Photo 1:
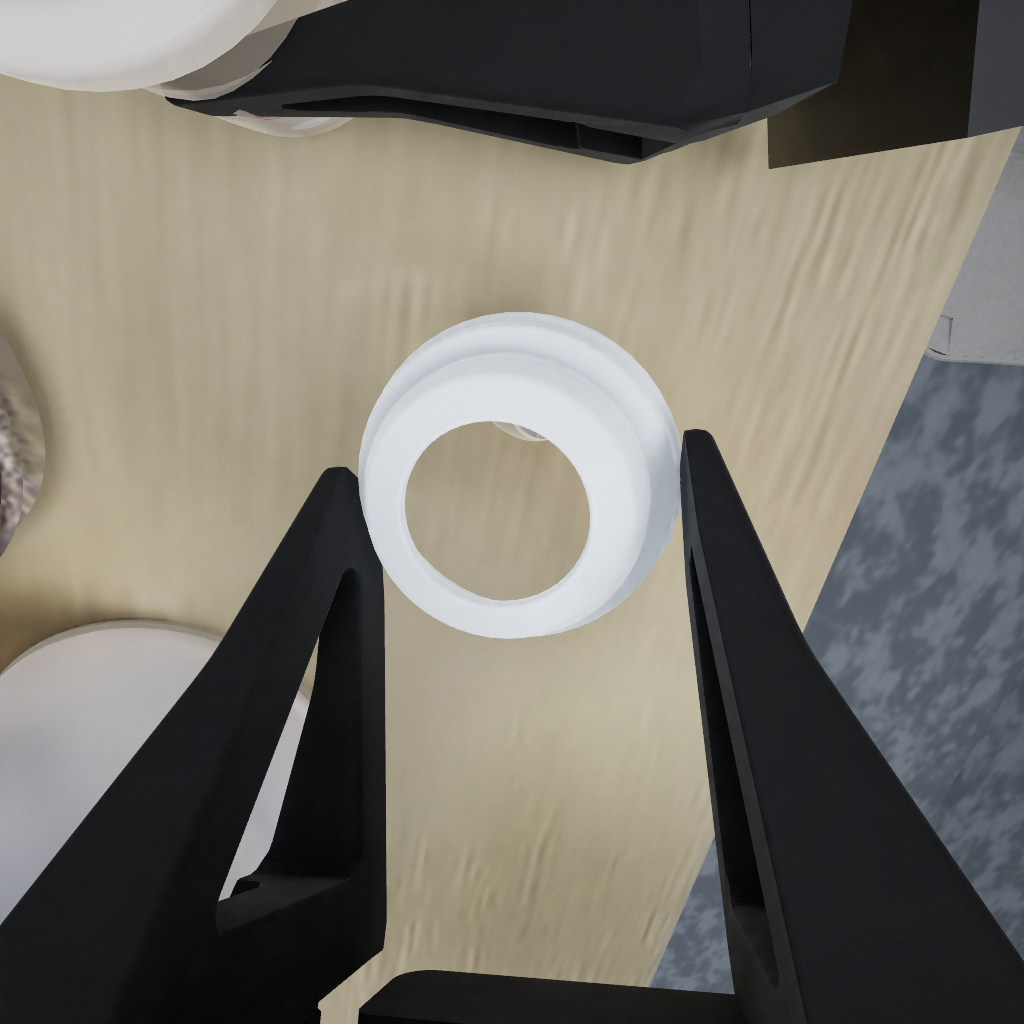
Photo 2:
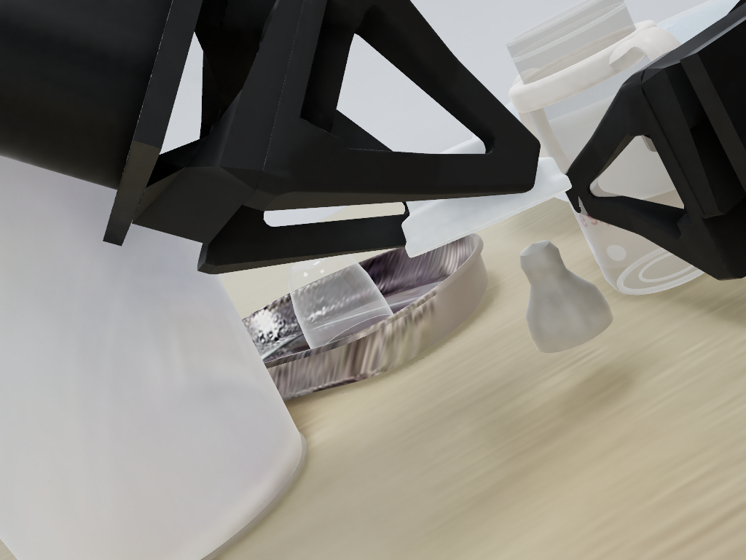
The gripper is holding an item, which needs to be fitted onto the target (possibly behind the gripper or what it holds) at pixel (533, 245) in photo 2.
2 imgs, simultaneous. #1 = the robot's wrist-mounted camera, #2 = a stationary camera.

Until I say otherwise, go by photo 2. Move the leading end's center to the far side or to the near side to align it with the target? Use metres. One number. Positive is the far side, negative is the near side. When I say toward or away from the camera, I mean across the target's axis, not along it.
-0.0013
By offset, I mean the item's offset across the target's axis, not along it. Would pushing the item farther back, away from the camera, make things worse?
Yes
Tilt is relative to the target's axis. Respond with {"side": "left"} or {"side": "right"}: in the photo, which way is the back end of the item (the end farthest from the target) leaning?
{"side": "right"}
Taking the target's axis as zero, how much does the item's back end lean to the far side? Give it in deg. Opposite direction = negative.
13.4
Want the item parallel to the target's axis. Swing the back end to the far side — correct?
no
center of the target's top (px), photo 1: [544, 414]
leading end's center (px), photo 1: [520, 476]
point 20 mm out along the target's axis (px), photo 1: [555, 451]
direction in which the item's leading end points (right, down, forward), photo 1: [0.16, -0.28, 0.95]
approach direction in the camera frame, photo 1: [-0.03, -0.41, 0.91]
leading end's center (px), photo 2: [490, 224]
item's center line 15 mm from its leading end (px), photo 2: [469, 177]
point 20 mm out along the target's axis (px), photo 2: [504, 185]
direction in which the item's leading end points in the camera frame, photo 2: [0.40, 0.92, -0.01]
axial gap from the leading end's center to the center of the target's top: 0.0113 m
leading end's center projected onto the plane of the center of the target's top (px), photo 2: [506, 257]
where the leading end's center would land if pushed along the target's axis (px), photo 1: [518, 453]
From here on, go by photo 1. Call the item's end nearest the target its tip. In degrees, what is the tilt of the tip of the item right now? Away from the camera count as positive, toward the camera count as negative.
+9.9°
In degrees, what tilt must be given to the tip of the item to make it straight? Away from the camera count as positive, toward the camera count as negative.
-9.9°
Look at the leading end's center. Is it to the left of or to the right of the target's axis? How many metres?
0.0060 m left
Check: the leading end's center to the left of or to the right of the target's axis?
left
